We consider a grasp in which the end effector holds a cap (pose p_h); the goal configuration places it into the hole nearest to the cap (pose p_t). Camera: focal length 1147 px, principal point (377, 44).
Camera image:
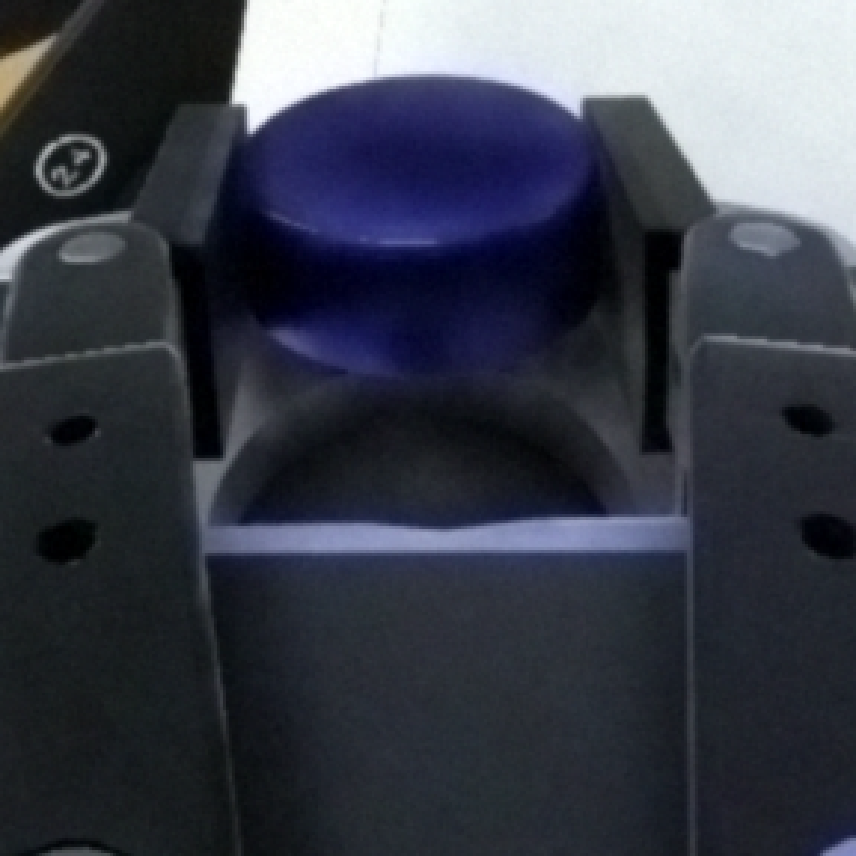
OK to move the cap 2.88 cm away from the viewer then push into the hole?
No. That move goes the wrong way. Tilt the cap's tail end 12° toward the viewer, pivoting on its leading end. Shift the cap 2.88 cm toward the viewer. Then guide it straight in.
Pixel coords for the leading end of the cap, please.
(419, 268)
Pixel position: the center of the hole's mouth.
(422, 529)
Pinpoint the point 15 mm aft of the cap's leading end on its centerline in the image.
(416, 153)
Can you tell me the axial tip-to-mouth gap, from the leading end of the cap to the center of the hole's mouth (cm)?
0.61 cm
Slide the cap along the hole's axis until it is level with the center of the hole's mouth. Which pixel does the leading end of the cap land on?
(420, 304)
